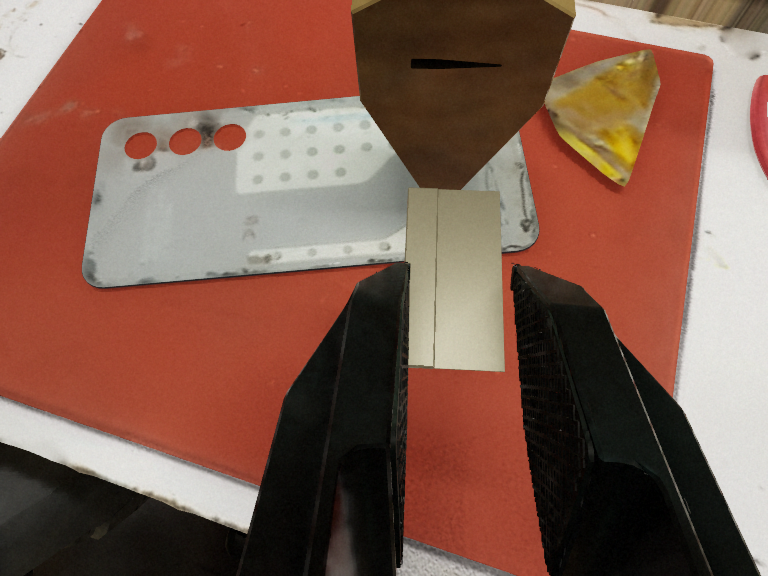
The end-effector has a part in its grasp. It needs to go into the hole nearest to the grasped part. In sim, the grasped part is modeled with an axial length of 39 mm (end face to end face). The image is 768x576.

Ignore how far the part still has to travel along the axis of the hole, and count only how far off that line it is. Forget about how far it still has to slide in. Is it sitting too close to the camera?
No

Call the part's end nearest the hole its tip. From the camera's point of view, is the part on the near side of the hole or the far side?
The far side.

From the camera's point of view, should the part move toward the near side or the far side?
Toward the near side.
